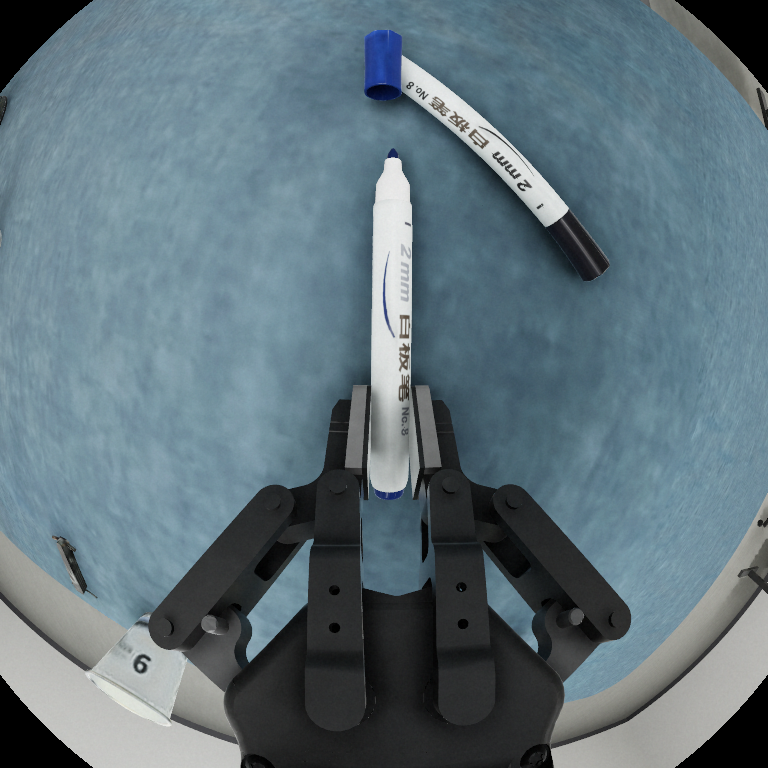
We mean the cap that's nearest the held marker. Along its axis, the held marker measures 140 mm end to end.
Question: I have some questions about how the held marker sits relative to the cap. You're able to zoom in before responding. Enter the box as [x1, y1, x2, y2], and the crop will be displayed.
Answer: [310, 40, 510, 240]
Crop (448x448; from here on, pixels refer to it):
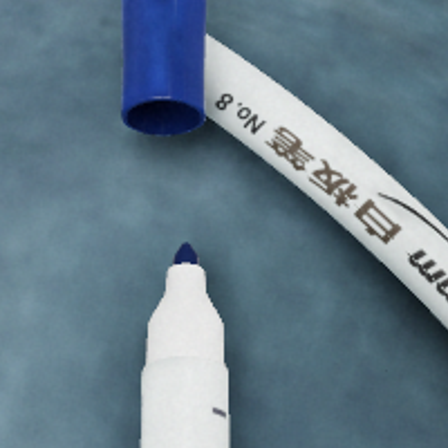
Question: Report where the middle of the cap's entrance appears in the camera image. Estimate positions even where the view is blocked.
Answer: (163, 118)
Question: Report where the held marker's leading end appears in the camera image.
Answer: (186, 244)
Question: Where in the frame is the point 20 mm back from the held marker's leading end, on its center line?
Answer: (185, 340)
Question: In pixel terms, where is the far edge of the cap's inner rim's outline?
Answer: (163, 134)
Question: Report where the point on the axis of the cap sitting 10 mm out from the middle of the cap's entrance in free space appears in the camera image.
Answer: (163, 162)
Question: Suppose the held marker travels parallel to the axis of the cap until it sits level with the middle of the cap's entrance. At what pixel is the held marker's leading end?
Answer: (186, 134)
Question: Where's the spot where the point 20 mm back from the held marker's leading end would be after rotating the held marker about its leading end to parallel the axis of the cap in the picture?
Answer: (185, 346)
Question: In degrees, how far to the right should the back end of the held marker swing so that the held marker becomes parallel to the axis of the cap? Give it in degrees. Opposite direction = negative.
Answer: 0
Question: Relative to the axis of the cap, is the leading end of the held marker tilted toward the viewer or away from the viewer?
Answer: Away
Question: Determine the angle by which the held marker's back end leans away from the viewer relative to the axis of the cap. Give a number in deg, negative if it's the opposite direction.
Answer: -10
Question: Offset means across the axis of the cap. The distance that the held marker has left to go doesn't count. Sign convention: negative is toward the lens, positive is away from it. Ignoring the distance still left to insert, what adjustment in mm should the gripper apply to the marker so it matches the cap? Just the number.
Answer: -6.3
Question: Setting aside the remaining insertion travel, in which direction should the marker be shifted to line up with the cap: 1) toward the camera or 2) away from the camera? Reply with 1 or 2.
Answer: 1
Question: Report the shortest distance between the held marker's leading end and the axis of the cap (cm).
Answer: 0.75 cm
